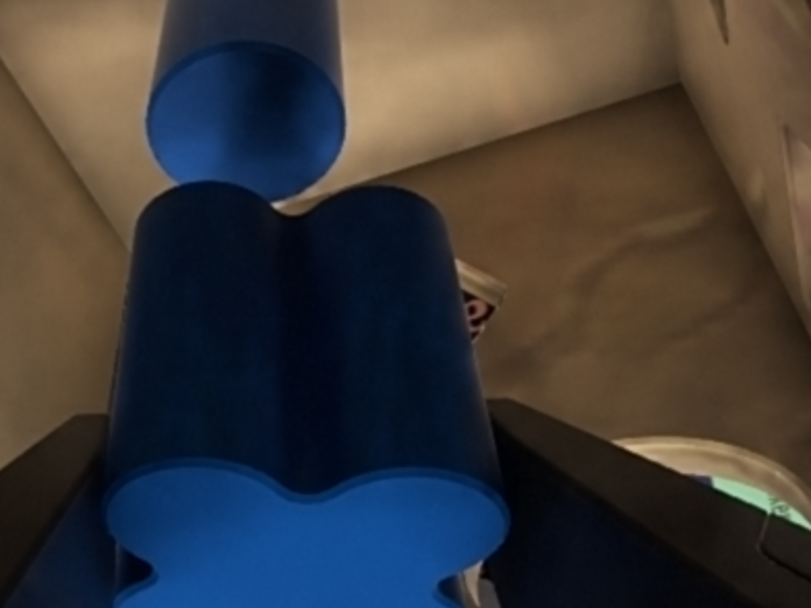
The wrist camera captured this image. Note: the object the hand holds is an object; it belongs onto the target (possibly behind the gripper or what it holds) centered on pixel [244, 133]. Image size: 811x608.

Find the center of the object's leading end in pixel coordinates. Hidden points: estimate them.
(283,296)
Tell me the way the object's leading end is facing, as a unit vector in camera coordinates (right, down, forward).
[0.07, -0.68, 0.73]
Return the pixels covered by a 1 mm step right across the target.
7.0
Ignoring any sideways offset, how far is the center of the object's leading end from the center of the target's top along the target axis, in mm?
31.1 mm
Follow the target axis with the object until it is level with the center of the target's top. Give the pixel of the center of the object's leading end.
(284,147)
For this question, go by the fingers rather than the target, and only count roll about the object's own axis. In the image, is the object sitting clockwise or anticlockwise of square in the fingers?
clockwise
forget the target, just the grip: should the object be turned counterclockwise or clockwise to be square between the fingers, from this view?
counterclockwise
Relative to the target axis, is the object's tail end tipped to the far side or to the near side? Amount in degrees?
0°
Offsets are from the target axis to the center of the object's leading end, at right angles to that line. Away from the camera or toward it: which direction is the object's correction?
Toward the camera.
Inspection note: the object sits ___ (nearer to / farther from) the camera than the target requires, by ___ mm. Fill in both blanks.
Farther from, 2.5 mm
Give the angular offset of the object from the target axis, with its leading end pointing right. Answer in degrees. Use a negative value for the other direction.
-2
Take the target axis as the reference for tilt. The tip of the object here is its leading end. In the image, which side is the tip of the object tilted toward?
Left
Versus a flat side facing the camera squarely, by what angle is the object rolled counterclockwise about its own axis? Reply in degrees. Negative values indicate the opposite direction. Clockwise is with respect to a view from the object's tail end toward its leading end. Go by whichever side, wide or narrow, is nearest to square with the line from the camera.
-5
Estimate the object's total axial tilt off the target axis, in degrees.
2°
